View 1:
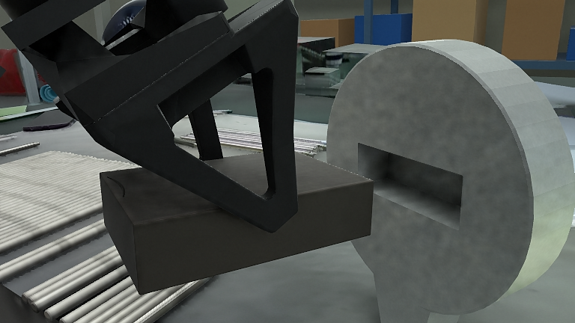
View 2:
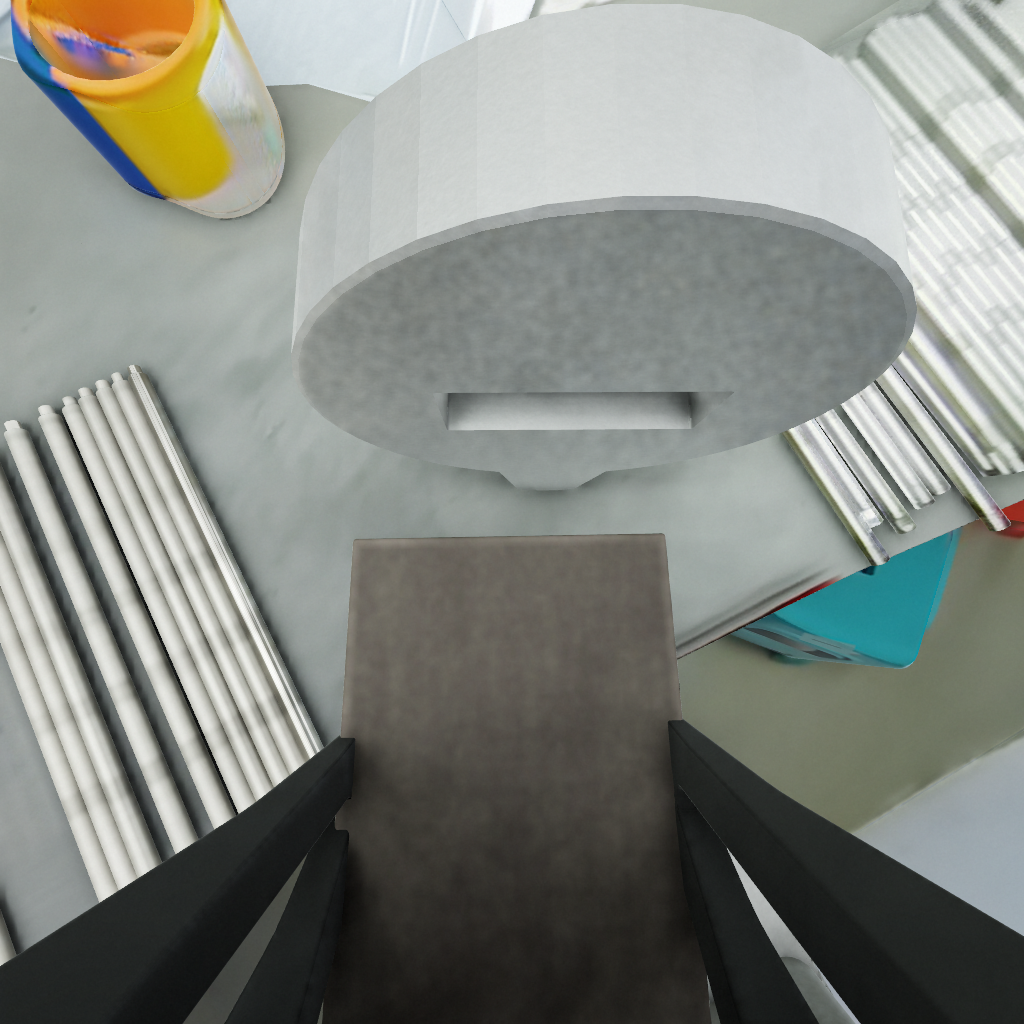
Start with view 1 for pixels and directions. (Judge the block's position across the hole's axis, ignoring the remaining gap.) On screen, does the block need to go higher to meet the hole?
No

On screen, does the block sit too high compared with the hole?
Yes

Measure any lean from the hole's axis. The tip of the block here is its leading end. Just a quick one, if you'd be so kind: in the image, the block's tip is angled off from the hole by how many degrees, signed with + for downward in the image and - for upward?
+4°

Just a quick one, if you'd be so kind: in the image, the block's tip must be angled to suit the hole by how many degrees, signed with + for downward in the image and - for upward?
-4°

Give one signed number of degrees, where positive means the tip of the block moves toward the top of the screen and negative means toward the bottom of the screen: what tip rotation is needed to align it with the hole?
4

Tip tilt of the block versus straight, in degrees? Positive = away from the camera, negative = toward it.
+2°

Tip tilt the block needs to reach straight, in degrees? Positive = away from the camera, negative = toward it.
-2°

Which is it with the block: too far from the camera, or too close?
Too far from the camera, 15.8 mm.

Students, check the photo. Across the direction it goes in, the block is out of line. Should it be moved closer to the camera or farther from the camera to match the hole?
Closer

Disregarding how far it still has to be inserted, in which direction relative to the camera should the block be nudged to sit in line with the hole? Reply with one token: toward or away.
toward
